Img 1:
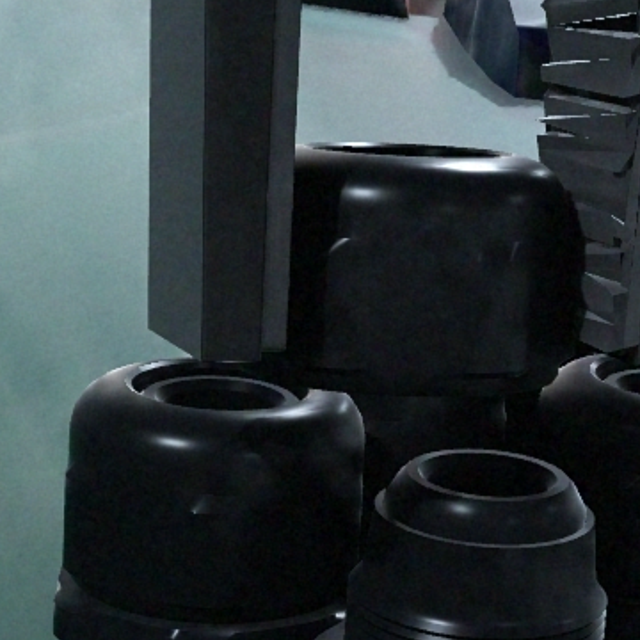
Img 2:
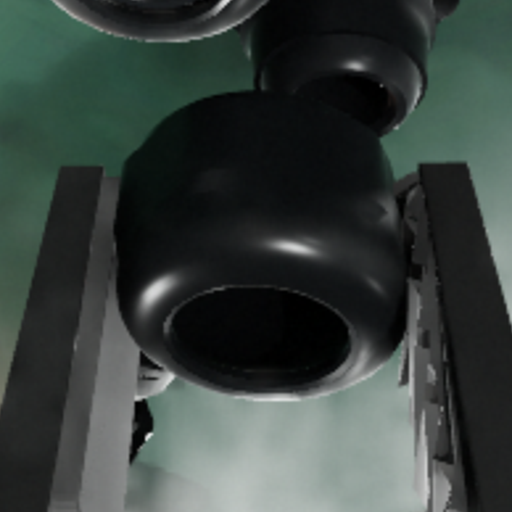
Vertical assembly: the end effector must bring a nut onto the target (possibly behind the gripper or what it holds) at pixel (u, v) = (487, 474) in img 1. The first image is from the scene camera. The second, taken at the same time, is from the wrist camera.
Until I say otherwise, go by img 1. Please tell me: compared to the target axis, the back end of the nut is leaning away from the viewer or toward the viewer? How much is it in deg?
away, 7.0°
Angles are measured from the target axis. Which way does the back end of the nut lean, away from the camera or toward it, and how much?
Away from the camera, 7.0 degrees.
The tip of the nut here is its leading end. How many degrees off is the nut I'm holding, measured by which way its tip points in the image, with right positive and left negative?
2.1°
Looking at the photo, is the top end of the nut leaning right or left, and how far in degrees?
Left, 2.1°
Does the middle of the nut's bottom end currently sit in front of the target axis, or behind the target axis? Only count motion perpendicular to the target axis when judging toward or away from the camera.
in front
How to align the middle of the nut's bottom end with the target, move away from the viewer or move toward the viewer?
away
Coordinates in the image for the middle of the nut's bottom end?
[399, 372]
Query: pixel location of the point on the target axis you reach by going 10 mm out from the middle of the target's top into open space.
[494, 396]
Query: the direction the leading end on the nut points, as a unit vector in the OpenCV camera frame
[-0.05, 0.99, 0.16]
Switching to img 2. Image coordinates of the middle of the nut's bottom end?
[261, 178]
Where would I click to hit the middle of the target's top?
[340, 108]
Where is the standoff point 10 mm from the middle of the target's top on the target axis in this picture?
[344, 163]
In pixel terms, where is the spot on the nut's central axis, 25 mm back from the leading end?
[259, 331]
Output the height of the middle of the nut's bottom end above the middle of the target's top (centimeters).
1.31 cm
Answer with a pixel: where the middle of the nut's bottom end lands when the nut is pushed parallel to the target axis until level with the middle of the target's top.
[262, 107]
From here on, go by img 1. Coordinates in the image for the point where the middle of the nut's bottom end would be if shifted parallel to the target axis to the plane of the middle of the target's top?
[391, 475]
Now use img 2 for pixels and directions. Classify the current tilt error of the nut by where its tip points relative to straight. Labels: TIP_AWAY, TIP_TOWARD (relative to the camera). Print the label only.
TIP_AWAY
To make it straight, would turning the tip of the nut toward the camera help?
Yes
